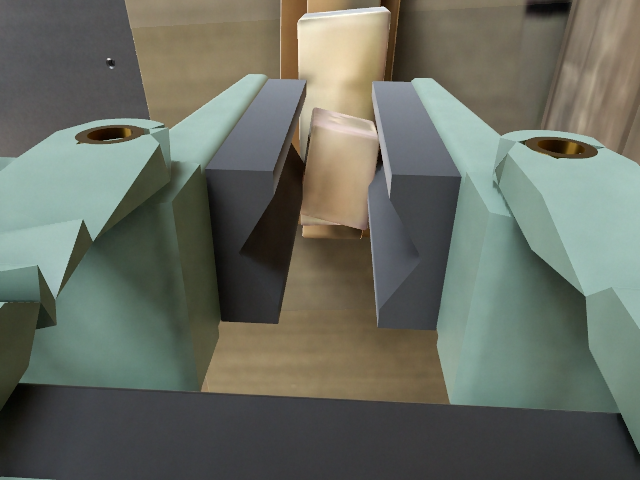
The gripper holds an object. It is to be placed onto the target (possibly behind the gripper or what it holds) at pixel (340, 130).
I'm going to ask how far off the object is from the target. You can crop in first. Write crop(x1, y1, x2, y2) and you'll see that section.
crop(130, 0, 520, 390)
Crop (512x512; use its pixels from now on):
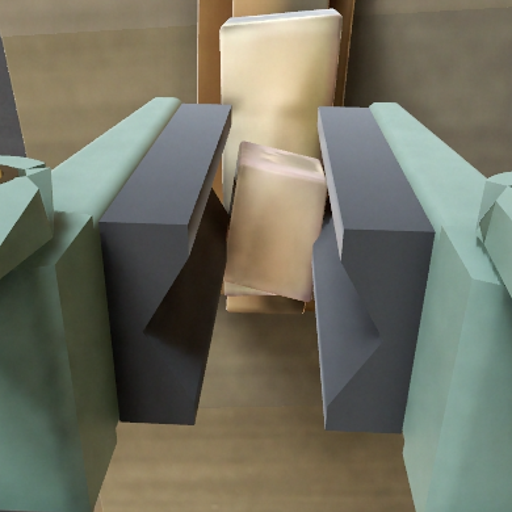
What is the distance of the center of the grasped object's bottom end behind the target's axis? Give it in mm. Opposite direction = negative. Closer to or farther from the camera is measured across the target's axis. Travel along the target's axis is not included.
+6
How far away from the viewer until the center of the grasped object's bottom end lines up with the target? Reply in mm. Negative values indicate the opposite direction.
-6
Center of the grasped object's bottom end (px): [274, 208]
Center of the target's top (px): [276, 171]
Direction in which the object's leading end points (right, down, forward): [0.05, -0.47, 0.88]
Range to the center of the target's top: 10.9 cm
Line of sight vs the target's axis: 16 deg
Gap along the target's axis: 3 mm
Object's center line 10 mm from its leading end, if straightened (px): [273, 230]
